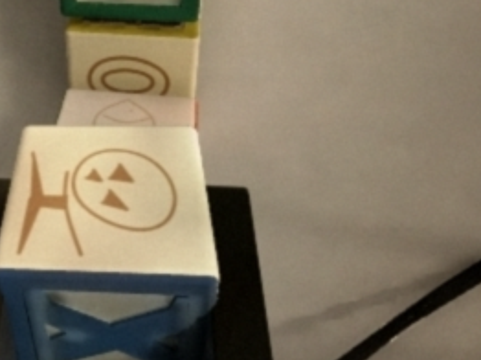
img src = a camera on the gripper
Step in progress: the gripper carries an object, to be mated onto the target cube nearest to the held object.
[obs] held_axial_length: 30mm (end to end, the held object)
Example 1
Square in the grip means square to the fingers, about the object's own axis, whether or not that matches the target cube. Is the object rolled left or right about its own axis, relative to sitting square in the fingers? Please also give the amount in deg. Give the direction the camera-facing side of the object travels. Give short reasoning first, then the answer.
Across its leading end, its midline runs from (31, 182) to (193, 185)
Square in the fingers, that would run from (31, 180) to (193, 187)
So it's rolled about 2° left
So: 2° left

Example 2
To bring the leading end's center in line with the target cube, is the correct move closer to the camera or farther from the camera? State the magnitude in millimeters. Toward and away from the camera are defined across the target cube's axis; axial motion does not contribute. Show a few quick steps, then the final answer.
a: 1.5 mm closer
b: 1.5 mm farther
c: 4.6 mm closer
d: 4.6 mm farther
Leading end at (111, 183), target cube at (129, 62)
Gap along the axis ≈ 33.1 mm
Pushed straight on, it lands at (130, 79)
Its miss has a component of 16.3 px farther from the camera
Scale that way ≈ 3.55 px/mm
Offset = 16.3 / 3.55 = 4.6 mm
So: c

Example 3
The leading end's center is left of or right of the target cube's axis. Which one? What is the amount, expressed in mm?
0.9 mm right

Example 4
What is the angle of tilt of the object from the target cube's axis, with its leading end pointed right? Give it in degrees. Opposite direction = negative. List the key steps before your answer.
Leading end at (111, 183)
30 mm back along its center line: (105, 336)
If it were straight, that would be at (82, 335)
The difference has a component of 22.3 px right
At about 7.04 px/mm, that's 22.3 / 7.04 = 3.2 mm
Its back end leans asin(3.2 / 30) = 6° that way, so its leading end points left
So: -6

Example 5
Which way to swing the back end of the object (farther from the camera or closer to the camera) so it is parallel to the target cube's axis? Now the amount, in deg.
2° farther

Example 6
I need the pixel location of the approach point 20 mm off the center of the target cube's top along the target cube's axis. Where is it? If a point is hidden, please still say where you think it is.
(118, 119)

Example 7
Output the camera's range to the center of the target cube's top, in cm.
13.1 cm

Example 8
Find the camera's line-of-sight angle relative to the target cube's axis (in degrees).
35
